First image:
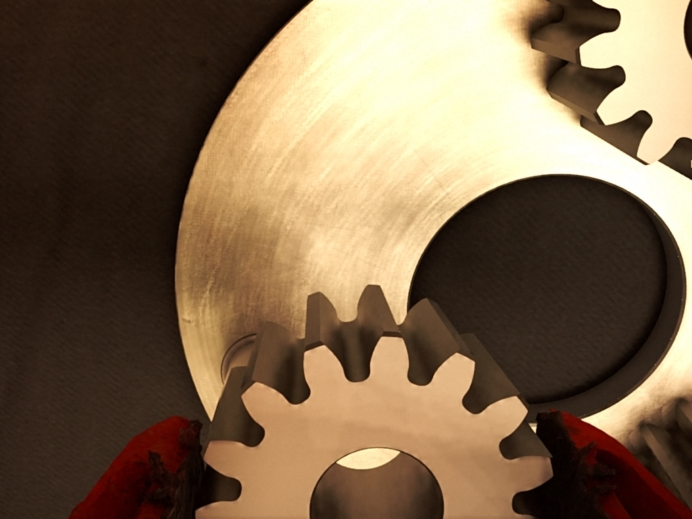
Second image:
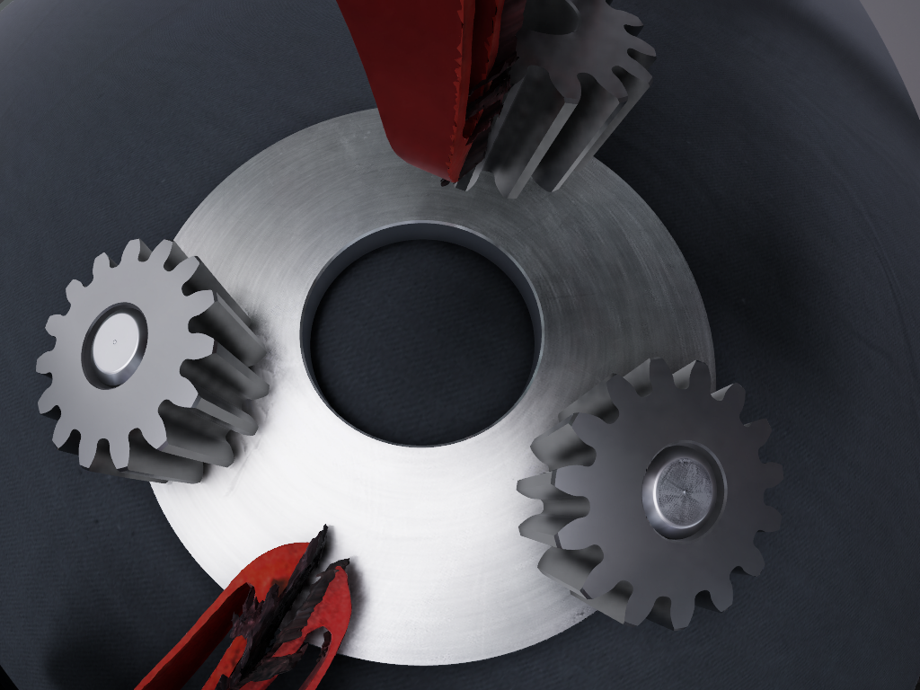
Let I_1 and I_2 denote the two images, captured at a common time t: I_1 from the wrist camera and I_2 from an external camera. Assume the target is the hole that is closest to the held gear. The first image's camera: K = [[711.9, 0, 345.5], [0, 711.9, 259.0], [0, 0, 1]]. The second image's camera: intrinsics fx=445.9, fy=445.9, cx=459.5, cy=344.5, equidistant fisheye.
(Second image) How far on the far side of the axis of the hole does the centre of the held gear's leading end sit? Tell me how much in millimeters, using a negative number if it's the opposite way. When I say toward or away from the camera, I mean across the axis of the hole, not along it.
33.5

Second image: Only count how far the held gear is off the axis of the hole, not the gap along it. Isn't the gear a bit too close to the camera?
No

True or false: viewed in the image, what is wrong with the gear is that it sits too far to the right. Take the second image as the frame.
True

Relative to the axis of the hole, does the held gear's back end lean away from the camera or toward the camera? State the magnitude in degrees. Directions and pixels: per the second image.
toward, 7°

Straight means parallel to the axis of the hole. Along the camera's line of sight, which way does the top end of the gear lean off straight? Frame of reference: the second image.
Toward the camera

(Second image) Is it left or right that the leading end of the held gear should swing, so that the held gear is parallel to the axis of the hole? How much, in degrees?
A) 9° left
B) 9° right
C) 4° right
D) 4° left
B
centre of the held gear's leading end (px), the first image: [362, 421]
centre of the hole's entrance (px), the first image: [545, 309]
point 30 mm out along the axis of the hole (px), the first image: [597, 395]
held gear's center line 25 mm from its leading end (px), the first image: [376, 507]
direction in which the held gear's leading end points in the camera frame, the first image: [-0.04, -0.18, 0.98]
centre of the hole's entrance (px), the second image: [421, 321]
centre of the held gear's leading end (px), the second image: [489, 107]
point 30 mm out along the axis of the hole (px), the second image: [419, 240]
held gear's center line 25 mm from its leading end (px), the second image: [532, 6]
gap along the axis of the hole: 28.9 mm
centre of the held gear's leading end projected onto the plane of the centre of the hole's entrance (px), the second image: [475, 198]
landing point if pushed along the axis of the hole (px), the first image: [360, 334]

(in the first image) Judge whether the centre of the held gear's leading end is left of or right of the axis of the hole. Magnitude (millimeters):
left, 34.3 mm

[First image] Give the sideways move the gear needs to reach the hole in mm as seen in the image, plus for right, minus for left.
+34.3 mm
